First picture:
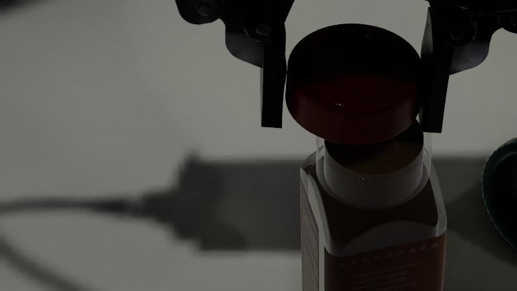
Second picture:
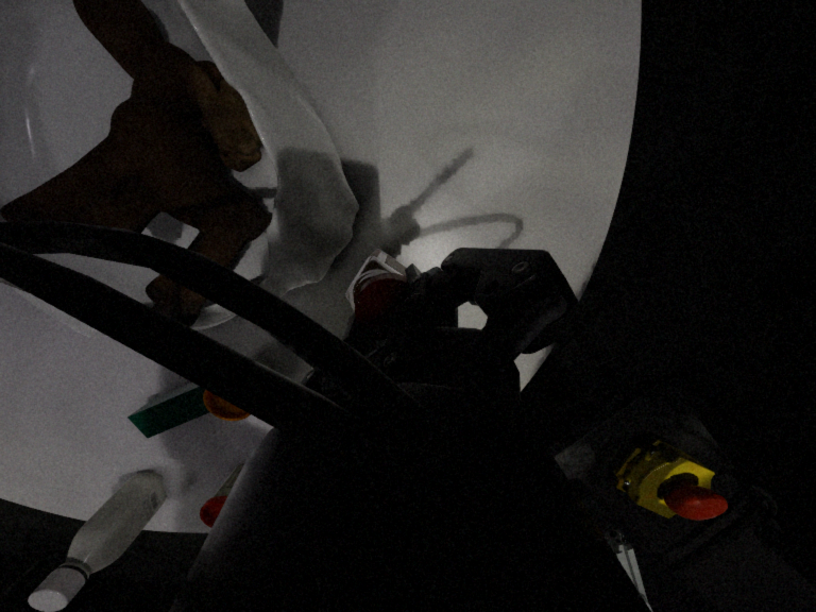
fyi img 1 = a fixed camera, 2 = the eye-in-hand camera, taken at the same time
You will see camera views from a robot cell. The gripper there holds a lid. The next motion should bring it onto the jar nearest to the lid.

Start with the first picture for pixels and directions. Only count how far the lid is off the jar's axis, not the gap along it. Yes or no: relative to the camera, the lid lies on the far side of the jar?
Yes

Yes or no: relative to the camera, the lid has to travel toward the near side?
Yes

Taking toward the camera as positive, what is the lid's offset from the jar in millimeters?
-6.9 mm

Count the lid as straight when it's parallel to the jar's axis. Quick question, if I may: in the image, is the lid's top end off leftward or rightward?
It is off 3° rightward.

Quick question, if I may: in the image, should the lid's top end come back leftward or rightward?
It should come back 3° leftward.

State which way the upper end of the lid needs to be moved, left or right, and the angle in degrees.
Left, 3 degrees

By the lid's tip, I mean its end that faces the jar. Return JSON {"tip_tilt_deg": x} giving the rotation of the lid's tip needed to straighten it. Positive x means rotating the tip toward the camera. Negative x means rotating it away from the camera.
{"tip_tilt_deg": -4}

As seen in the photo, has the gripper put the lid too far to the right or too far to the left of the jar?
It has put it too far to the left.
